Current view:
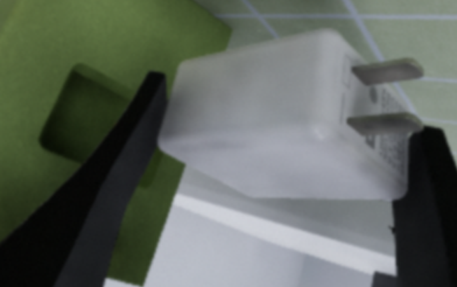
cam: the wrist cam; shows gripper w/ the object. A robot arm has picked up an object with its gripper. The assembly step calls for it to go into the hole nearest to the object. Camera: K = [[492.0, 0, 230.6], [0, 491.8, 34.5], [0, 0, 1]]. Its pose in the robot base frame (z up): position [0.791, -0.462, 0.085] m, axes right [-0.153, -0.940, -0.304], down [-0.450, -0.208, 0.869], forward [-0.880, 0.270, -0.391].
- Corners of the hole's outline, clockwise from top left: (76, 59), (177, 114), (149, 191), (34, 145)
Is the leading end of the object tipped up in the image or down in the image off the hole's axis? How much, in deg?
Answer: 8° down
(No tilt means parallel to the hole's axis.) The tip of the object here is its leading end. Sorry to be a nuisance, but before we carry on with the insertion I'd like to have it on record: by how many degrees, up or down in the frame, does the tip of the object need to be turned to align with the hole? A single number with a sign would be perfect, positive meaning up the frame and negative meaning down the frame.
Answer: +8°
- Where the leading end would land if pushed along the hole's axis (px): (147, 125)
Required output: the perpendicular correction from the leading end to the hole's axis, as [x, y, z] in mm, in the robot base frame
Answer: [9.8, 6.8, 5.7]
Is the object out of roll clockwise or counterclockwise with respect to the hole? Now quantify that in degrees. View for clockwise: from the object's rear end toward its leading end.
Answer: 1° clockwise
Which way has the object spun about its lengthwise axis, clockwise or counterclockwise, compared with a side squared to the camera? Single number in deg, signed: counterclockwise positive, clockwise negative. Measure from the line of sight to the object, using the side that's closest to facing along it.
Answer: -26
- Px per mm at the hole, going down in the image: 3.0
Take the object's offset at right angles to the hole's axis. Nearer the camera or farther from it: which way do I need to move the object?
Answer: Nearer the camera.
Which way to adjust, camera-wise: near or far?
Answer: Near.
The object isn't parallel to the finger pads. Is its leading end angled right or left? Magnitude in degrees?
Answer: 48° left
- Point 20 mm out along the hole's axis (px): (147, 131)
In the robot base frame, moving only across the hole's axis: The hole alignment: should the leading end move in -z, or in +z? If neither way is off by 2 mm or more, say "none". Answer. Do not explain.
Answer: +z
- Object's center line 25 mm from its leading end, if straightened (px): (275, 137)
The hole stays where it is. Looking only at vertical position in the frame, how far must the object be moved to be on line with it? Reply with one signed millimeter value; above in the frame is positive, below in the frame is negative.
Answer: -2 mm
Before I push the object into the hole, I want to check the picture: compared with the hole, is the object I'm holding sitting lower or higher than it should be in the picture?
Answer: higher
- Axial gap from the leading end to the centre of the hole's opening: 36 mm
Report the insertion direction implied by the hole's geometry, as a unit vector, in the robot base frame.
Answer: [-0.57, 0.82, 0.00]
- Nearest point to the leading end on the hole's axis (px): (179, 134)
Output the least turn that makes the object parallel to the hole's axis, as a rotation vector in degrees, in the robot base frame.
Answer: [-7, -5, 2]
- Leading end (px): (213, 131)
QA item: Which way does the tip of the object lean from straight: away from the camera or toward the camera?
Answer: The tip leans 5° toward the camera.
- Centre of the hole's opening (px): (114, 128)
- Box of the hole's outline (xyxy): [34, 59, 177, 191]
